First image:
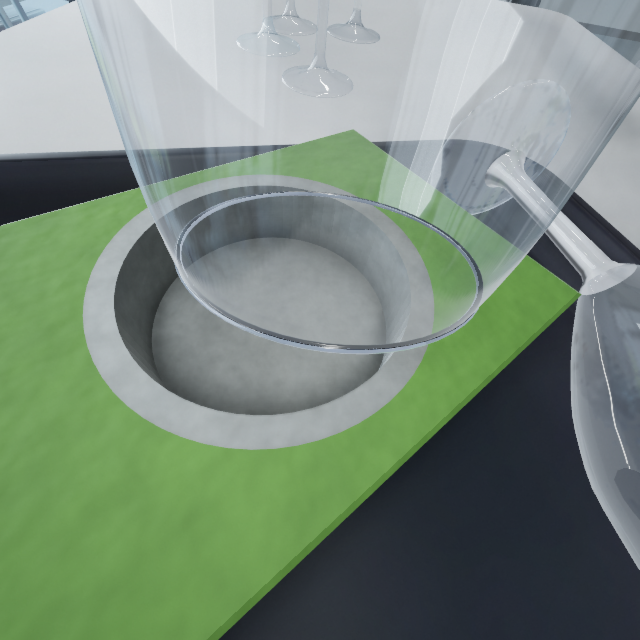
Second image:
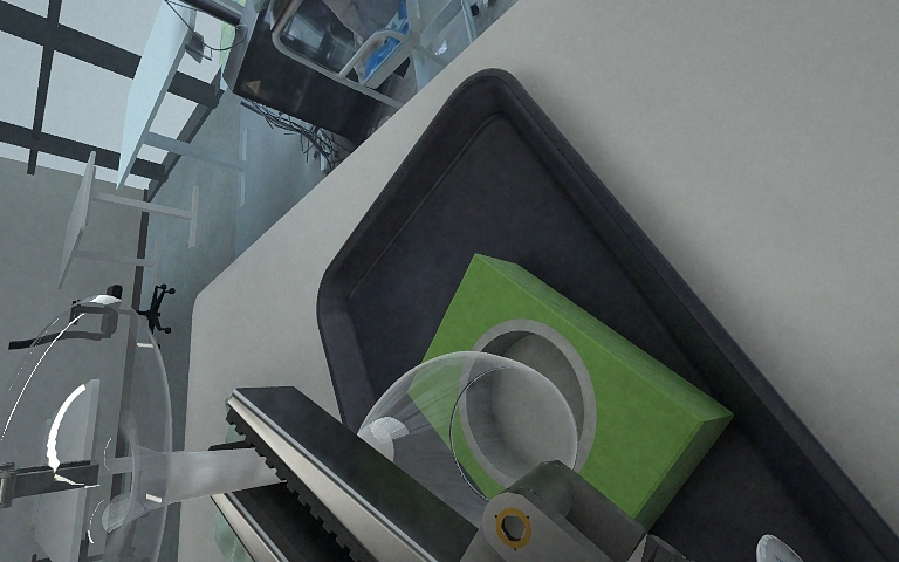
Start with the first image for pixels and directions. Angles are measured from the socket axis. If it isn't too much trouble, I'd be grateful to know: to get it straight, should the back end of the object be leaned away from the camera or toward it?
Toward
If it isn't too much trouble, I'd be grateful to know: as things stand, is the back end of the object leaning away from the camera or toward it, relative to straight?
Away
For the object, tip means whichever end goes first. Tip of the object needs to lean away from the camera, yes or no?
Yes
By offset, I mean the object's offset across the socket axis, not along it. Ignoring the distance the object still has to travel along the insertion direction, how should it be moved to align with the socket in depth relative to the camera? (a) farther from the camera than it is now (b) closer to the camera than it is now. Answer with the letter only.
a
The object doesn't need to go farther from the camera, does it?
Yes, it does.
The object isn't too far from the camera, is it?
No, it isn't.
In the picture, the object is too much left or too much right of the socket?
Too much right
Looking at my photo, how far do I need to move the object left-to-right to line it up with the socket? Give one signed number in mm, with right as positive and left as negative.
-15 mm
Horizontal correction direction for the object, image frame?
left
